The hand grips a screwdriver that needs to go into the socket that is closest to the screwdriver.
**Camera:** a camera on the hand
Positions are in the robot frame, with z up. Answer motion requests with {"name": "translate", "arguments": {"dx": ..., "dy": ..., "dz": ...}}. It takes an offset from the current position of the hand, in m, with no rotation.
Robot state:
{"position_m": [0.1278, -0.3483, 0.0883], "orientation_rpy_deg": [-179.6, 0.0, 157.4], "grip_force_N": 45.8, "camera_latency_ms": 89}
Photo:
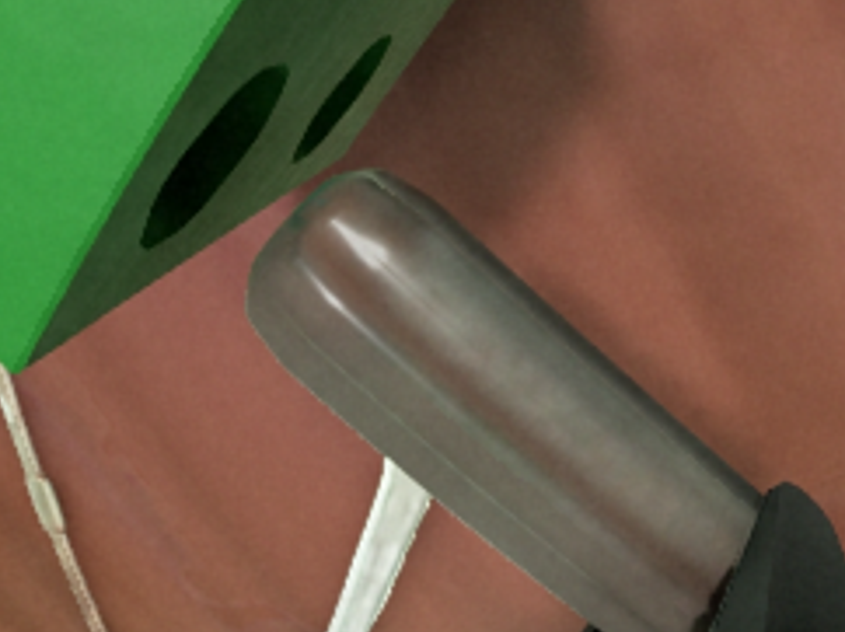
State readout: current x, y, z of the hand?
[0.1278, -0.3483, 0.0883]
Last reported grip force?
45.8 N
